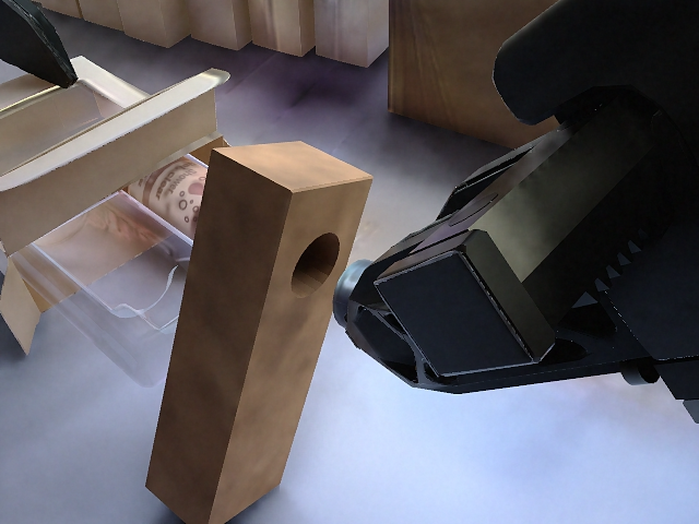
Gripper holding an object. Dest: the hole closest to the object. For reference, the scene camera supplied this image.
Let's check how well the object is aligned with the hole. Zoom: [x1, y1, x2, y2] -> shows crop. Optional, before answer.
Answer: [240, 200, 410, 370]
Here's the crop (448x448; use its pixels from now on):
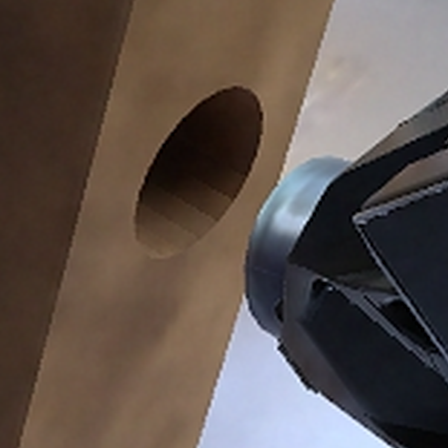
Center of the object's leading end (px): (308, 247)
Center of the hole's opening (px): (200, 173)
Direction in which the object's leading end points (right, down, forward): [-0.76, -0.21, 0.62]
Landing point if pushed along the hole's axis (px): (205, 187)
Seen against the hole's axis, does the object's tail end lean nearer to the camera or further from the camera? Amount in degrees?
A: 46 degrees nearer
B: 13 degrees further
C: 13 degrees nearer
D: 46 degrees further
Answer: C
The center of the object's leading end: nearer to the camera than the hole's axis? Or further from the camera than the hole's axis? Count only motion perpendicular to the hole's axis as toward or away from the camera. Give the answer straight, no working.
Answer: Further
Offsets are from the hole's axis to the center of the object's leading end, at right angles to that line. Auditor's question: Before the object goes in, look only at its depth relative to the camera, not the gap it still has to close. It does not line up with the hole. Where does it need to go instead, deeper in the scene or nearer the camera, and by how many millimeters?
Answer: Nearer the camera, 2.2 mm
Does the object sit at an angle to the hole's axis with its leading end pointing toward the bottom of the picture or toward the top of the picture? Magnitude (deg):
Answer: Down, 11 degrees
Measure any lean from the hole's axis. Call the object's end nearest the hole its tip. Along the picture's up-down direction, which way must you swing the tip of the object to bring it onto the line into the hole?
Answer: Upward
